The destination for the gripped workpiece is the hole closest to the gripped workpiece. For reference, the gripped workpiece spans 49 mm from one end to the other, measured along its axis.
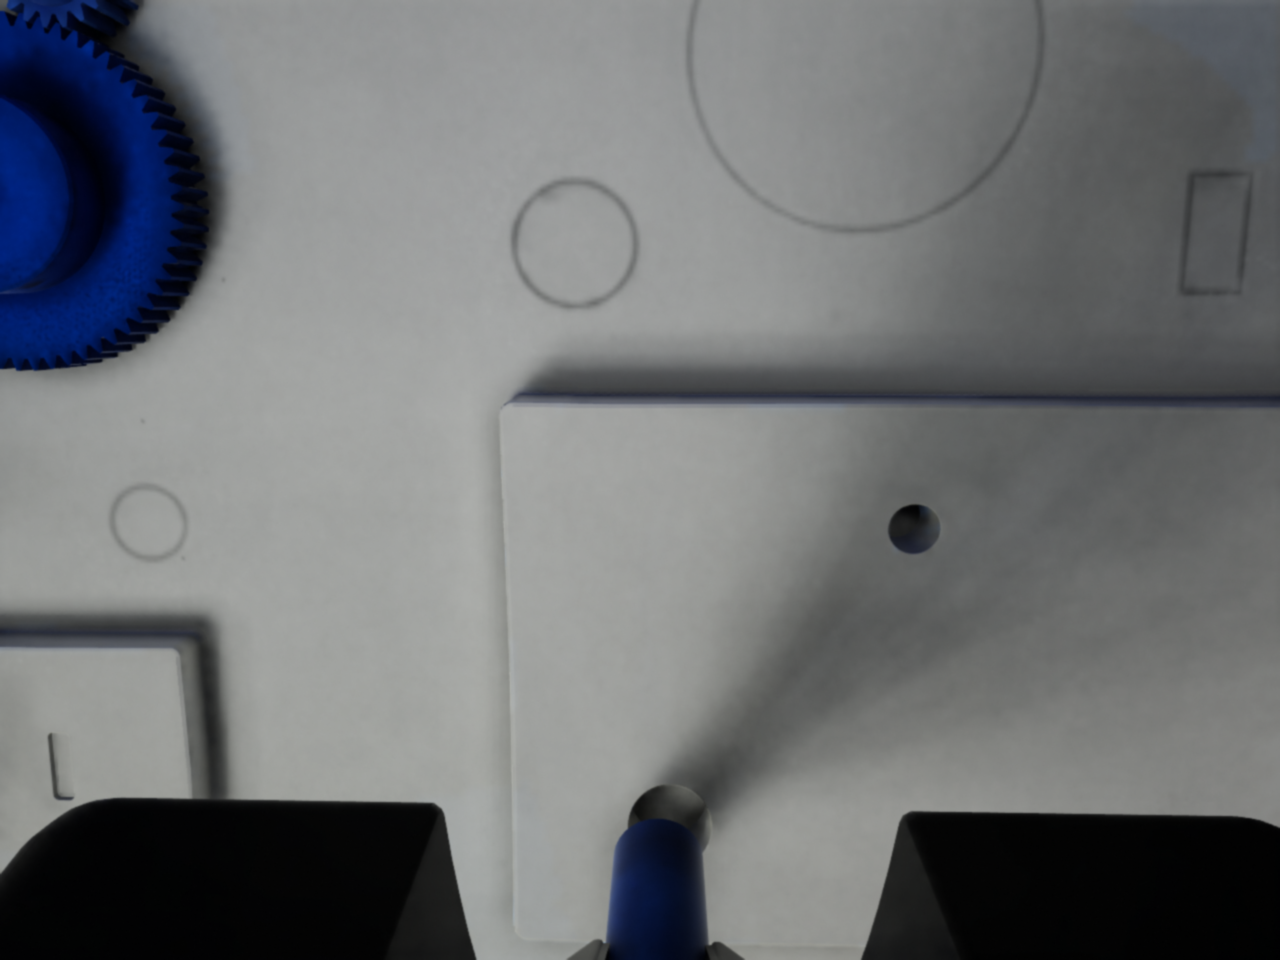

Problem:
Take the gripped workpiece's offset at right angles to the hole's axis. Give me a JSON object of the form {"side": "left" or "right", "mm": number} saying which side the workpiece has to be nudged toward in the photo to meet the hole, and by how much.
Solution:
{"side": "right", "mm": 1.8}

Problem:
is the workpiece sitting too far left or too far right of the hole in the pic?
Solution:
too far left
